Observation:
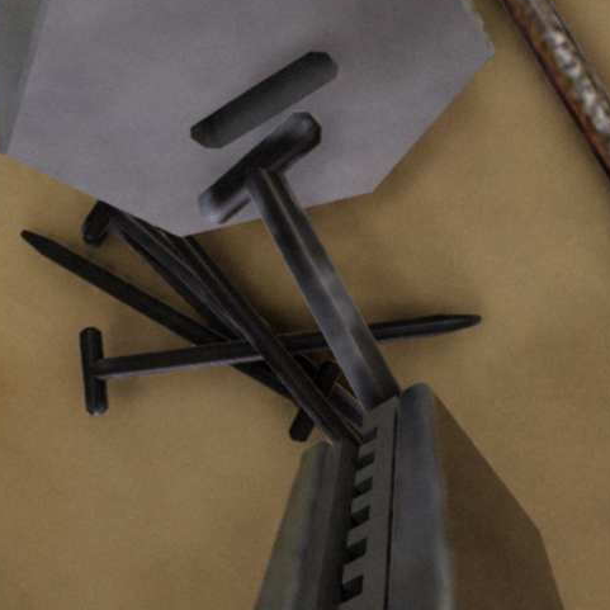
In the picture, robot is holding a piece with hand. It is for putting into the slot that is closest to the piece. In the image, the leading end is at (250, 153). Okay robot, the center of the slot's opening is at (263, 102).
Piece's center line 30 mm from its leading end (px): (363, 364)
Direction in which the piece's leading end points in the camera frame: [-0.48, -0.86, 0.19]
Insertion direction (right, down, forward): [-0.31, -0.88, 0.36]
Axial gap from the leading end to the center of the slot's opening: 6.9 mm
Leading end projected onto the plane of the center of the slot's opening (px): (237, 110)
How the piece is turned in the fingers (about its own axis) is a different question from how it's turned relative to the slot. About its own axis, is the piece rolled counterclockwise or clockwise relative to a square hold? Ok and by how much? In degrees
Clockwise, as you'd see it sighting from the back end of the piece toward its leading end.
Counterclockwise, 10°
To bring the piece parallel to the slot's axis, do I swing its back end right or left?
Left
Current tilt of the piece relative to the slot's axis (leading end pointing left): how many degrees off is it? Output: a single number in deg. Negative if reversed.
11
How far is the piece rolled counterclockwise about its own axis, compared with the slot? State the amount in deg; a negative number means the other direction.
9
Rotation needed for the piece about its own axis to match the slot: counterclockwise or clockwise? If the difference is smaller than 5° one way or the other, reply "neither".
Clockwise
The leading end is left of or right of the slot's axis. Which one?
Left
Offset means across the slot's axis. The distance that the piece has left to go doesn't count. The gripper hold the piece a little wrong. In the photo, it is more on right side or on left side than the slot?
Left side
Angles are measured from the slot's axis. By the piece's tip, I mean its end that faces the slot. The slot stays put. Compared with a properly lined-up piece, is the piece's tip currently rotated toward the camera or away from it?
The tip is rotated 9° toward the camera.
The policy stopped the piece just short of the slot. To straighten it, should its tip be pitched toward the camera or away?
Its tip should be pitched away from the camera.
